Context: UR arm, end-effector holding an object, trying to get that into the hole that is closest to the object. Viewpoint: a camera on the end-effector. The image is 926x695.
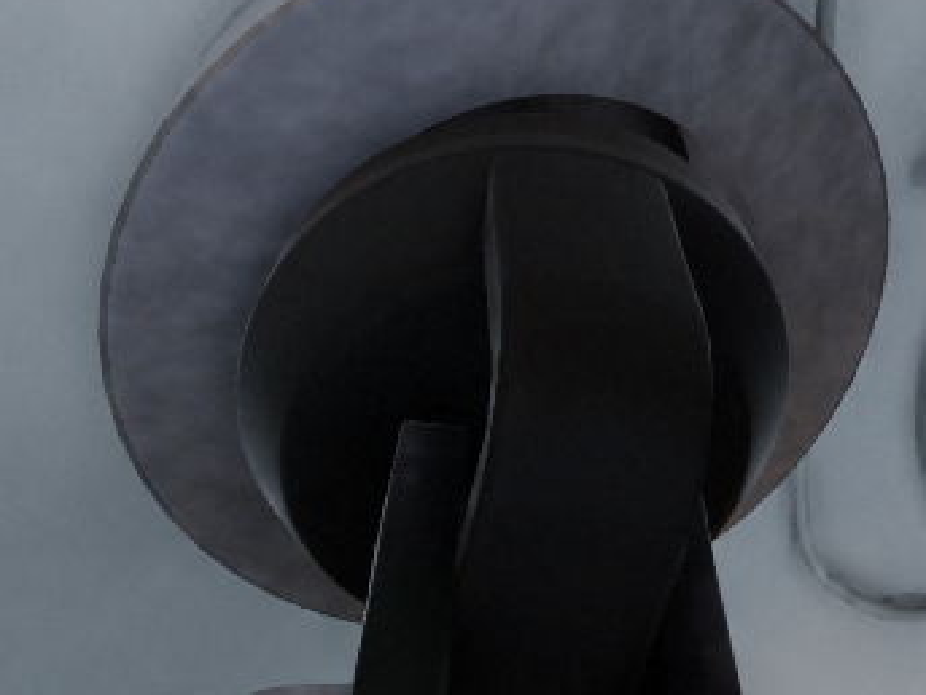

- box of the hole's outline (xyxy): [286, 93, 758, 515]
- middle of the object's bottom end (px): (519, 344)
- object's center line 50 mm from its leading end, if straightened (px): (612, 646)
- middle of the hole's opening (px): (539, 318)
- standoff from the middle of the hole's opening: 7 mm
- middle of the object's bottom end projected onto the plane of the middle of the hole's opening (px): (511, 317)

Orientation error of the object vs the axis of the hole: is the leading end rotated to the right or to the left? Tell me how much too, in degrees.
right, 9.1 degrees

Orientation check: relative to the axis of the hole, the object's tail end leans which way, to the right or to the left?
left
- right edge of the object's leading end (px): (762, 275)
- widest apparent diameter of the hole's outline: 491 px
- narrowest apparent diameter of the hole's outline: 400 px

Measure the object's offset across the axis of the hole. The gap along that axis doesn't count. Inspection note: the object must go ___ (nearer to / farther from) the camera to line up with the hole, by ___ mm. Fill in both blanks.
Farther from, 2 mm
